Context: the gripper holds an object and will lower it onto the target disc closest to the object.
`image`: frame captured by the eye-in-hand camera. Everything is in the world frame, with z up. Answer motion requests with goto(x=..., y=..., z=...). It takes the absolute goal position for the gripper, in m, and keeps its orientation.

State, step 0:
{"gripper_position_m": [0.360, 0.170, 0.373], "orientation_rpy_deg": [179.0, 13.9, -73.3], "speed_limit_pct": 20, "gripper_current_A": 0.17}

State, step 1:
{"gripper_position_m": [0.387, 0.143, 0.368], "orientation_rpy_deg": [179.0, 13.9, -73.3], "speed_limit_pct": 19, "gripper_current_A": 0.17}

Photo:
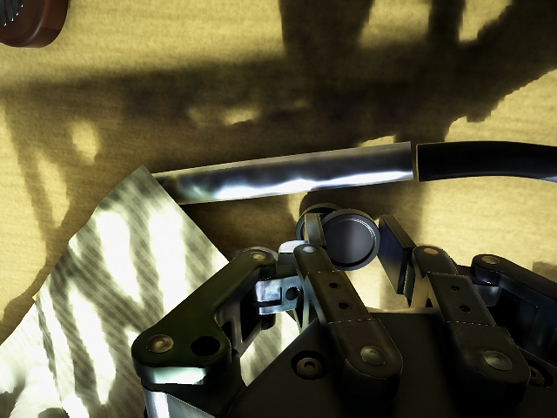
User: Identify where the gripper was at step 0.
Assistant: [0.360, 0.170, 0.373]

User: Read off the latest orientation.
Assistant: [179.0, 13.9, -73.3]
